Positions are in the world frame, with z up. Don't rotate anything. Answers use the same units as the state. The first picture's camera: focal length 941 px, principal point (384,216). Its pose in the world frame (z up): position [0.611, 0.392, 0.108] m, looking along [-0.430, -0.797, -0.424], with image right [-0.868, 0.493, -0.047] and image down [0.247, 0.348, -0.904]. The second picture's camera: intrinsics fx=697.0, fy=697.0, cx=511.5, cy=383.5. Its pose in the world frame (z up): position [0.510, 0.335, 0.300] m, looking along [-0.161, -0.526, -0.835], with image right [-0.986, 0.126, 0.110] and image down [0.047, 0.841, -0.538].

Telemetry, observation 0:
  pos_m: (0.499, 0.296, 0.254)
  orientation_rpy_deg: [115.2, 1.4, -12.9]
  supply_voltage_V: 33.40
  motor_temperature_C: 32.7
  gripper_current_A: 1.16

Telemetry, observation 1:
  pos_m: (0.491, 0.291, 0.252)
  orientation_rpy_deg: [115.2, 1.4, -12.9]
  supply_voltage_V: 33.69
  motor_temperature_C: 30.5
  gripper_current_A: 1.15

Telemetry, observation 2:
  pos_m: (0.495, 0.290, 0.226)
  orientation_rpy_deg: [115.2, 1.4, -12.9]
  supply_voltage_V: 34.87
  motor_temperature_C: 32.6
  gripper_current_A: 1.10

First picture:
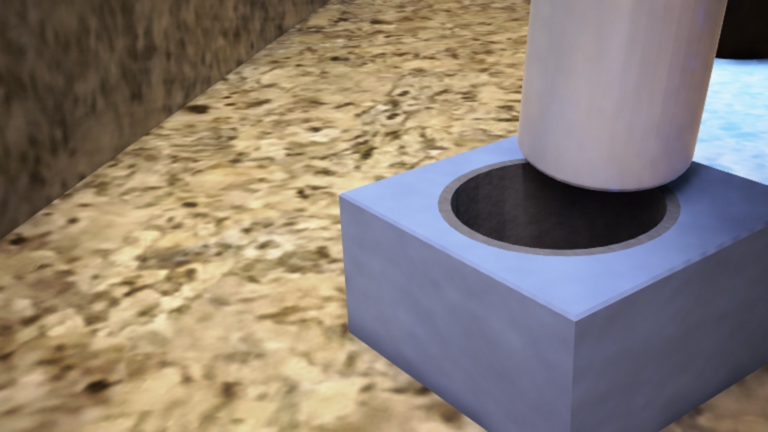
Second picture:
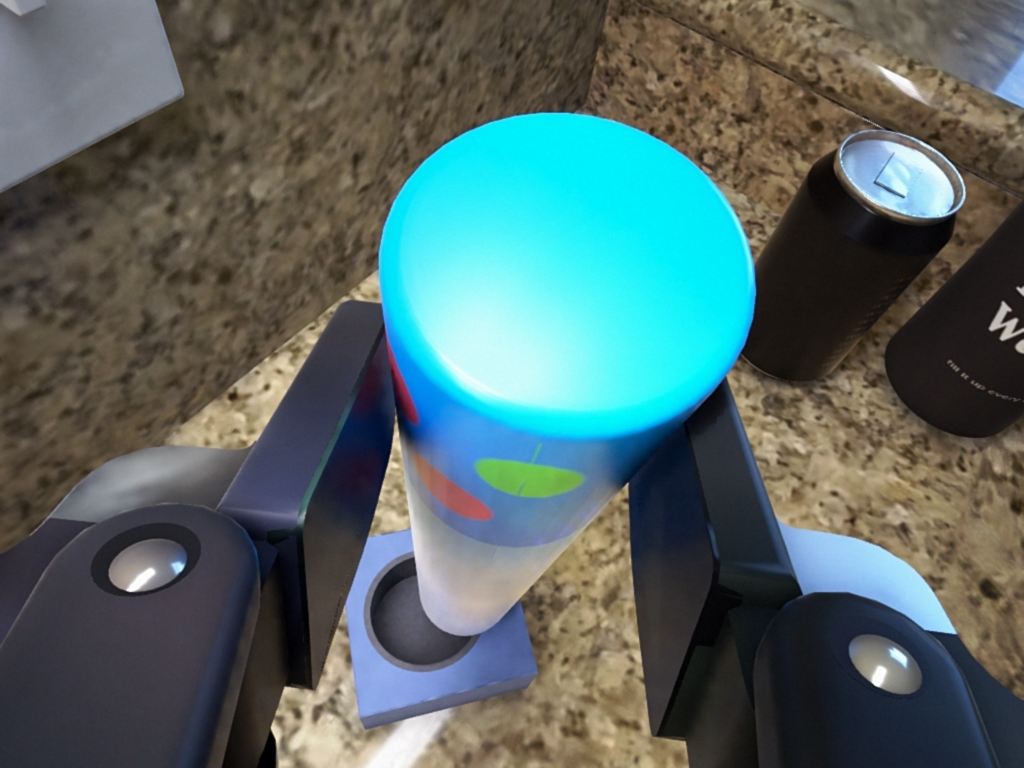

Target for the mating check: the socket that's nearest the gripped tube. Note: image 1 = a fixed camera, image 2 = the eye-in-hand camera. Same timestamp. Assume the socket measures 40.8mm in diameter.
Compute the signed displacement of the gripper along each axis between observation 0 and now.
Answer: (-0.004, -0.006, -0.028)

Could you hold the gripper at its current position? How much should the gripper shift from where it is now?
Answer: (0.000, 0.000, 0.000)

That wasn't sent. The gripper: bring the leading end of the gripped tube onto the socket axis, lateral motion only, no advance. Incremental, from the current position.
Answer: (0.015, 0.005, 0.000)
